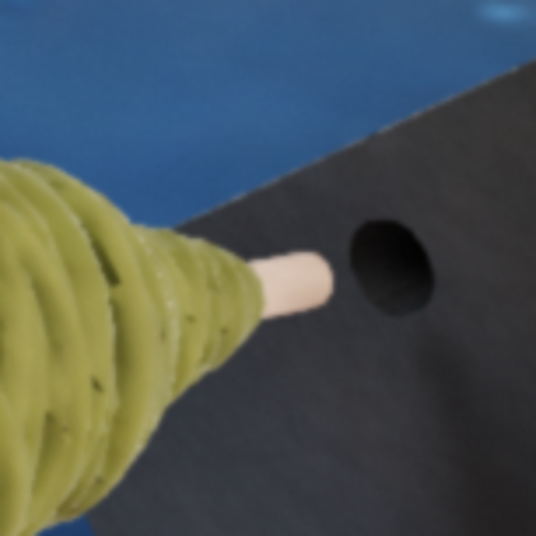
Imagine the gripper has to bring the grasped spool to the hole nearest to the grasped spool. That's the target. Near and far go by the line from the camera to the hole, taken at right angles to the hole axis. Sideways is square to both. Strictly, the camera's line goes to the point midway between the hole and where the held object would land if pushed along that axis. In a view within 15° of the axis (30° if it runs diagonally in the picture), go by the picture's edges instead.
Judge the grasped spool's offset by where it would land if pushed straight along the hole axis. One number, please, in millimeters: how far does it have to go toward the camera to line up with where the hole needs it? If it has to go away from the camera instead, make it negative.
-2 mm

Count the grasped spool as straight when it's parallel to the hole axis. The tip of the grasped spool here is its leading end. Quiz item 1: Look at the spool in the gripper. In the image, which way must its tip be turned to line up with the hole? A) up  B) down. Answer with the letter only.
A

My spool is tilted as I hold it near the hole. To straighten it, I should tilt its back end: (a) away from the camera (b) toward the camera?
a

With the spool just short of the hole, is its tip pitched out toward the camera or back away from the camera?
Back away from the camera

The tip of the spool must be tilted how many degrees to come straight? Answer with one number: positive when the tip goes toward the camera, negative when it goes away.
+10°

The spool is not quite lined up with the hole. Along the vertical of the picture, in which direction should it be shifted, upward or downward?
Downward

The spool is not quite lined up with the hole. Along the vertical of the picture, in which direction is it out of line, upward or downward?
Upward

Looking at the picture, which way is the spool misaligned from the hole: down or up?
Up
